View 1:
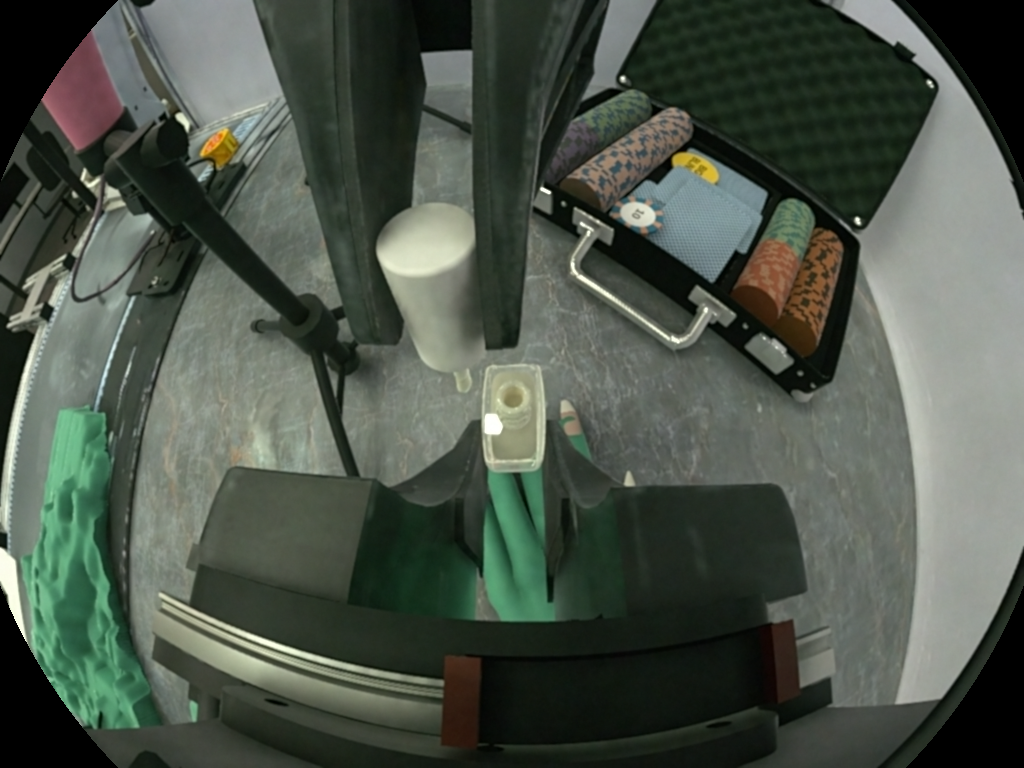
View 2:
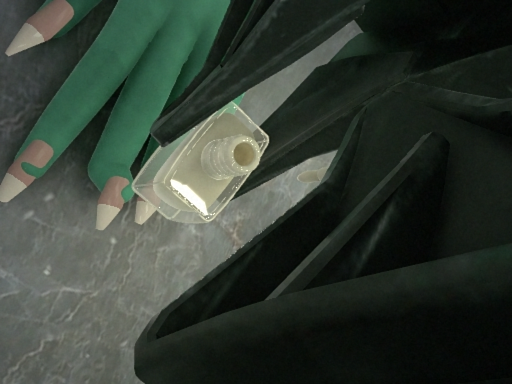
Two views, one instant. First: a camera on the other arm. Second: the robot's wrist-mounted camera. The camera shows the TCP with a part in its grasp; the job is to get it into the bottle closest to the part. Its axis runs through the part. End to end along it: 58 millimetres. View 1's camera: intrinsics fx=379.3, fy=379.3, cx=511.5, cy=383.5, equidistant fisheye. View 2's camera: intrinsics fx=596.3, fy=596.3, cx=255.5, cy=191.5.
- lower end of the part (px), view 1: (465, 388)
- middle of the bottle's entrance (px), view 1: (513, 396)
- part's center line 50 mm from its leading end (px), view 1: (434, 269)
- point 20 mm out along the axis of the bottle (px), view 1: (511, 372)
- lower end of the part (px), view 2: (300, 177)
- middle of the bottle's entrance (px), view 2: (244, 154)
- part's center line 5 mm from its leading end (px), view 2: (311, 176)
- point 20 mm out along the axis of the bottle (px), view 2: (286, 144)
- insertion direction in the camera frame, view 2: [-0.54, 0.07, 0.84]
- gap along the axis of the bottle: 11.5 mm
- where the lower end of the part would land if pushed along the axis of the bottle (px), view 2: (276, 181)
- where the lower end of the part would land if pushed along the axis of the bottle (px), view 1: (471, 401)
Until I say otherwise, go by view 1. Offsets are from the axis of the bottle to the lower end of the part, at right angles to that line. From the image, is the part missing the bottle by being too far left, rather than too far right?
Yes
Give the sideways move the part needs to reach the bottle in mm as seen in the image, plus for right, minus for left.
+12.7 mm
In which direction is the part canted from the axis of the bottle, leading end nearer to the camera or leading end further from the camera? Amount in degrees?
nearer, 3°
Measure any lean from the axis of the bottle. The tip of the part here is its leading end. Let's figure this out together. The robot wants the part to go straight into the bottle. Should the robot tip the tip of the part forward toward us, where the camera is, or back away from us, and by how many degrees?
Back away from us, 3 degrees.
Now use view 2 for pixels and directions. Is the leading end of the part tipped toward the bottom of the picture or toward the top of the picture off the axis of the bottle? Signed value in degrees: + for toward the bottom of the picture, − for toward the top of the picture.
0
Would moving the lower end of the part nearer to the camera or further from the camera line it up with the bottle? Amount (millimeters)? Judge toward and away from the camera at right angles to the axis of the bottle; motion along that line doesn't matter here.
nearer, 9.0 mm
